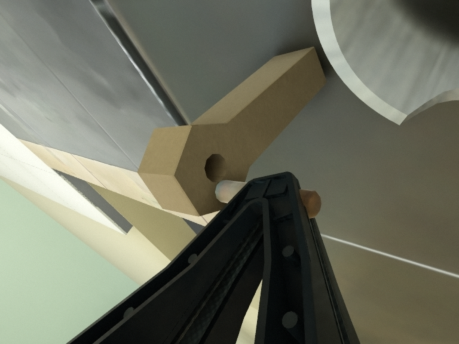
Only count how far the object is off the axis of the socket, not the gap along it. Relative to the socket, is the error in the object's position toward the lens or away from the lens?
Away from the lens
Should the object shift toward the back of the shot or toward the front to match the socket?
Toward the front
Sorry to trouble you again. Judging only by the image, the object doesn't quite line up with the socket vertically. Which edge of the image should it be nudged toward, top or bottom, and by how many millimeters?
Top, 7.2 mm
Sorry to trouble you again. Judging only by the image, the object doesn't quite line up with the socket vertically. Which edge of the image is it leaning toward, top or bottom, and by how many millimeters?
Bottom, 7.2 mm
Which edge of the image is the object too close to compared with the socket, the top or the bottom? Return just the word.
bottom
